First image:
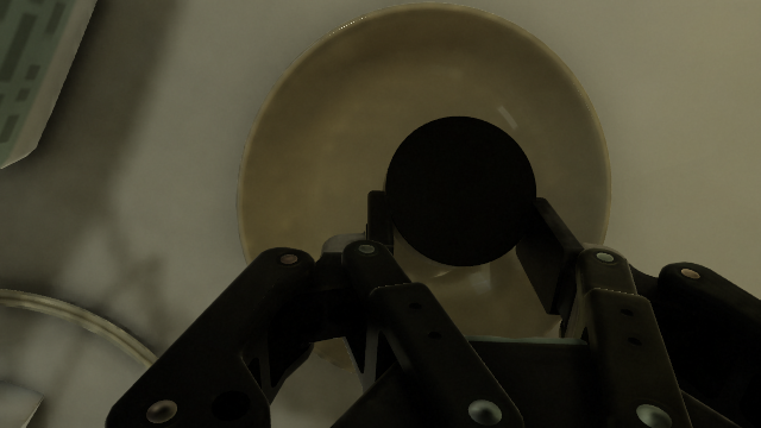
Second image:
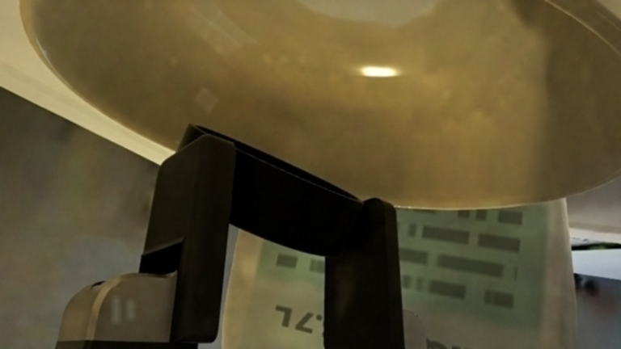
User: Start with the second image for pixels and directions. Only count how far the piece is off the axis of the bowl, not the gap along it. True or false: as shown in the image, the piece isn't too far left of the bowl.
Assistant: False
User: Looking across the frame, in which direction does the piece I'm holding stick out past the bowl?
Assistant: To the left.
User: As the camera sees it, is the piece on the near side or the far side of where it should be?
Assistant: the far side
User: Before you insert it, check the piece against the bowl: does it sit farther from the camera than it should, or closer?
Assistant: Farther
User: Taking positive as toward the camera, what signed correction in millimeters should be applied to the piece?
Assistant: +1.3 mm
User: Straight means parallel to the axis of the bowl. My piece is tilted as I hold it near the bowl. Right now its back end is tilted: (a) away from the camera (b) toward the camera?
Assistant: a
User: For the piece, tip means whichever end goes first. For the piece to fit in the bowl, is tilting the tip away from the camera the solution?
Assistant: Yes
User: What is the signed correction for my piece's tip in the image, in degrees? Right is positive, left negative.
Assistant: -12.3°
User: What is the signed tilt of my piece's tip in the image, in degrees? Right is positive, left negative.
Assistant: 12.3°
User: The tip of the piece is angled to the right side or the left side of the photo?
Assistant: It is angled to the right side.
